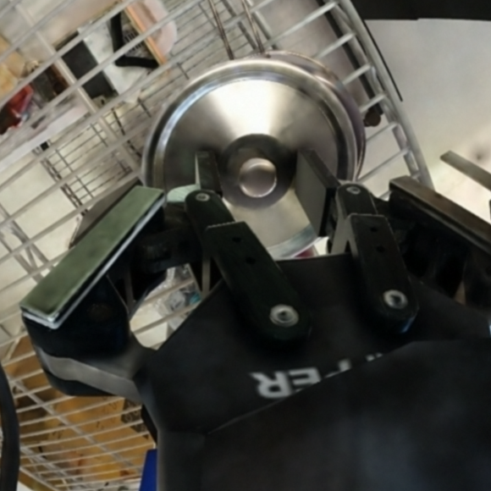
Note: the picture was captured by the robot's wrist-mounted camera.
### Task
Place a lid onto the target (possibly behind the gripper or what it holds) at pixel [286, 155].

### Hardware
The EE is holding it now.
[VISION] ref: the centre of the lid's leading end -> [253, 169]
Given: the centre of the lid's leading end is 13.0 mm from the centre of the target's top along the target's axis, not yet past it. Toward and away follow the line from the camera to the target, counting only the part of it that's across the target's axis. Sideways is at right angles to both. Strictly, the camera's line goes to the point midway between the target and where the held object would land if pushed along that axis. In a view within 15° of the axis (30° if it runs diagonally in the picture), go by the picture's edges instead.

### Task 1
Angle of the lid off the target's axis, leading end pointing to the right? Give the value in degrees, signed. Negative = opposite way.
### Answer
-3
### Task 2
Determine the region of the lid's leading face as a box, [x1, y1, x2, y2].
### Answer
[159, 75, 340, 252]
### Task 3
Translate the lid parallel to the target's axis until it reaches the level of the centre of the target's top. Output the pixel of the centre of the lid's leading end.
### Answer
[249, 160]
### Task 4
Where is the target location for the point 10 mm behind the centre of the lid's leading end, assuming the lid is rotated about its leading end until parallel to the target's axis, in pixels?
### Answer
[256, 178]
